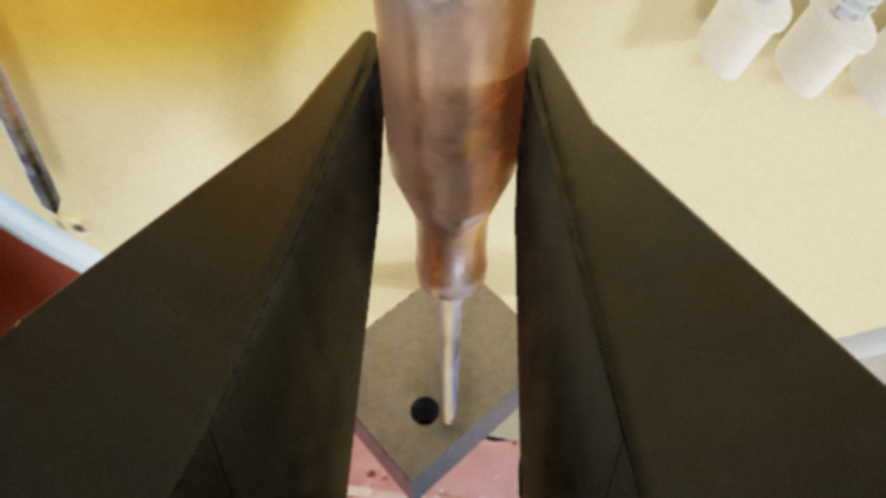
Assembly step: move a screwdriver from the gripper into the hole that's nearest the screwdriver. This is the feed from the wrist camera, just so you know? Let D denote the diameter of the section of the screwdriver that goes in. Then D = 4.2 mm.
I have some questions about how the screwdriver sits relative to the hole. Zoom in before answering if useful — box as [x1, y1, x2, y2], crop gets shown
[360, 350, 500, 490]
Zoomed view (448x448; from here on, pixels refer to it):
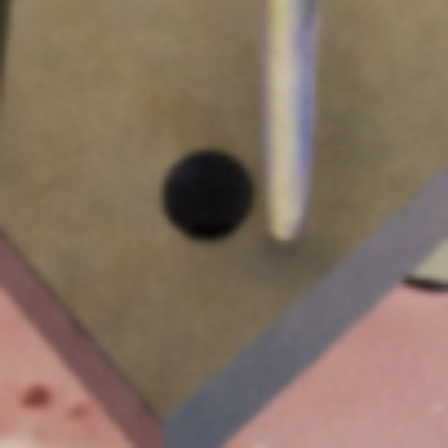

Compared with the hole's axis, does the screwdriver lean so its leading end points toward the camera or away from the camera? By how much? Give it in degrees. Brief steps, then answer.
Leading end at [286, 218]
30 mm back along its center line: [288, 73]
If it were straight, that would be at [292, 93]
The difference has a component of 20.7 px away from the camera
At about 11.69 px/mm, that's 20.7 / 11.69 = 1.8 mm
Its rear end leans asin(1.8 / 30) = 3° that way, so its leading end points toward the camera
Final answer: toward, 3°

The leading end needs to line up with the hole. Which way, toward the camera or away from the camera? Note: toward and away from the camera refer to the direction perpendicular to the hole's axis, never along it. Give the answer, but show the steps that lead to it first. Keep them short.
Leading end at [286, 218], hole at [207, 194]
Gap along the axis ≈ 1.5 mm
Pushed straight in, it lands at [286, 224]
Its miss has a component of 30.1 px toward the camera
Scale that way ≈ 10.45 px/mm
Offset = 30.1 / 10.45 = 2.9 mm
Final answer: away

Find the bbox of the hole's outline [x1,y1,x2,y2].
[162, 150, 253, 239]

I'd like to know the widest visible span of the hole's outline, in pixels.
92 px

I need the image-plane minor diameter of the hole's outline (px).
89 px

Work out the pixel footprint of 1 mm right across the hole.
10.7

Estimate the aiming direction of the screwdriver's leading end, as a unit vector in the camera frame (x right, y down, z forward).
[0.00, 0.60, 0.80]

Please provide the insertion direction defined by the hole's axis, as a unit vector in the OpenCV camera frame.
[-0.01, 0.55, 0.83]

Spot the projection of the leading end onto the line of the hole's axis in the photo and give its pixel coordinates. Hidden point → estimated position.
[207, 188]
